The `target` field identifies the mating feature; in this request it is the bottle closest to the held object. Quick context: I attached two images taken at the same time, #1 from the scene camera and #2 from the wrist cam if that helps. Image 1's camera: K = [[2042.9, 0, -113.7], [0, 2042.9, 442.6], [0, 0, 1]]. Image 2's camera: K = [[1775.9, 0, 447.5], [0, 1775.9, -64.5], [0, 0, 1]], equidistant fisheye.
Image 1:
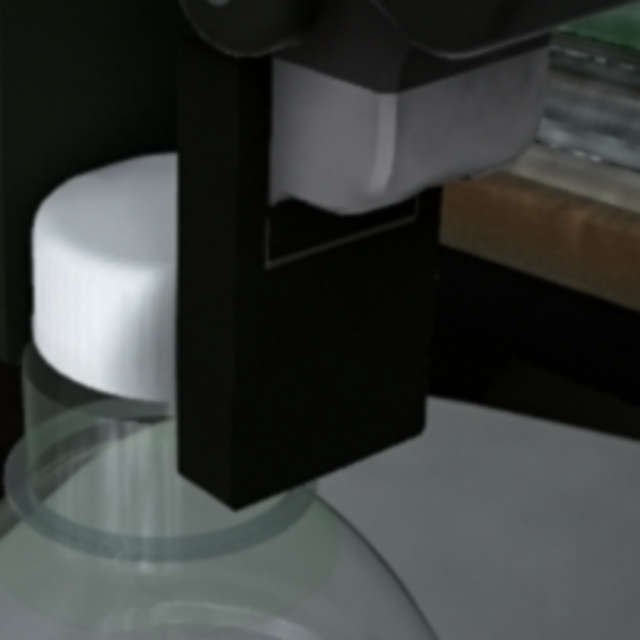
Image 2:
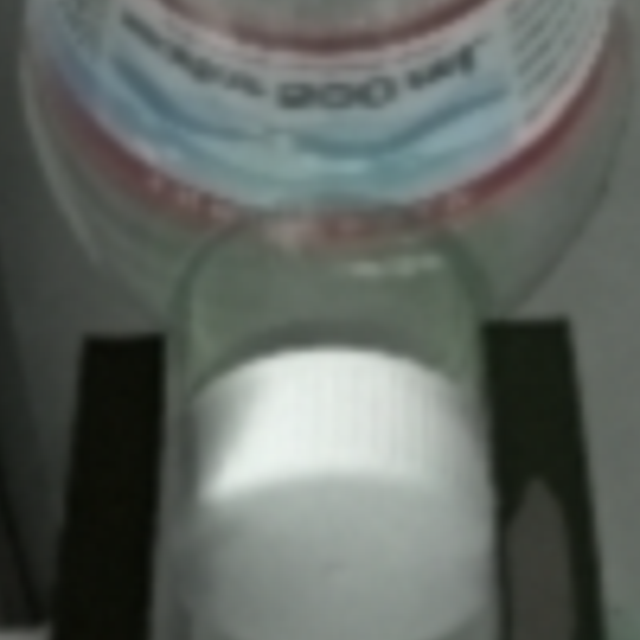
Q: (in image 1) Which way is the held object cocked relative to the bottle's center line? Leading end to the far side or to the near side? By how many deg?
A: 1° to the far side

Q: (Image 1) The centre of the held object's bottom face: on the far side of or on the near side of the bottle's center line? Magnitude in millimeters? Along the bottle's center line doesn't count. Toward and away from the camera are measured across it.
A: 2.0 mm to the far side

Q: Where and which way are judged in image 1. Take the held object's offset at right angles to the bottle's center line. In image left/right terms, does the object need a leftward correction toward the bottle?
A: Yes

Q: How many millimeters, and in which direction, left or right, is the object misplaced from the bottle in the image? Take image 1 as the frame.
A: 2.7 mm, right
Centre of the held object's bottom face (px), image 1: [189, 326]
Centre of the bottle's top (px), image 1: [159, 465]
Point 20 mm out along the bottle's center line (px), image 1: [156, 263]
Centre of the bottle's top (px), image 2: [331, 325]
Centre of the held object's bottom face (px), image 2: [334, 465]
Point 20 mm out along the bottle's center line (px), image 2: [334, 506]
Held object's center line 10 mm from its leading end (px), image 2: [334, 562]
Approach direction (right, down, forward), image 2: [-0.06, -0.54, 0.84]
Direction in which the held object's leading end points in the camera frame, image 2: [-0.05, -0.54, 0.84]
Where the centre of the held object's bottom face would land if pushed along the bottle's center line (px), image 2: [331, 353]
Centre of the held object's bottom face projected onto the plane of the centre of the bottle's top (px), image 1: [190, 453]
